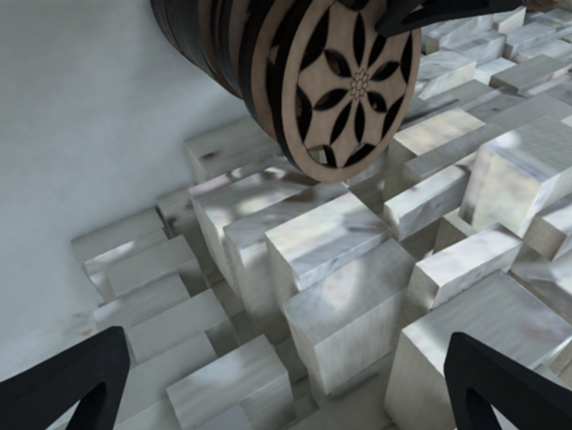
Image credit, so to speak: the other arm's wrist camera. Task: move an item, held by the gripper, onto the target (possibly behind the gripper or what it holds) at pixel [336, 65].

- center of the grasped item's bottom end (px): [348, 81]
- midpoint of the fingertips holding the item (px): [372, 10]
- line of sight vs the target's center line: 42.0 degrees
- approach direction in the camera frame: [-0.51, -0.62, 0.59]
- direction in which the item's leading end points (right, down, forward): [-0.68, -0.44, 0.59]
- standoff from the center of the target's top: 25.0 mm
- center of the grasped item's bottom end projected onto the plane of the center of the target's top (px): [327, 68]
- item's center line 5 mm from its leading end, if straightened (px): [352, 84]

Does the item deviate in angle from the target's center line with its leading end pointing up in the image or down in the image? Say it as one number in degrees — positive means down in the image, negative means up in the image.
12.6

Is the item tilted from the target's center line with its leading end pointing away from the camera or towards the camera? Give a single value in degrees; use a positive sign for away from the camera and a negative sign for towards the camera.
-5.7

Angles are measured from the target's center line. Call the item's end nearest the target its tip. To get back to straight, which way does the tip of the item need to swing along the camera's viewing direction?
Away from the camera

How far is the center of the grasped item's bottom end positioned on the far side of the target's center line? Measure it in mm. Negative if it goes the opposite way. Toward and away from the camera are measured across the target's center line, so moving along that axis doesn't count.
-6.0

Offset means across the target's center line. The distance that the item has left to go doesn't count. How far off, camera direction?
6.0 mm too close to the camera.
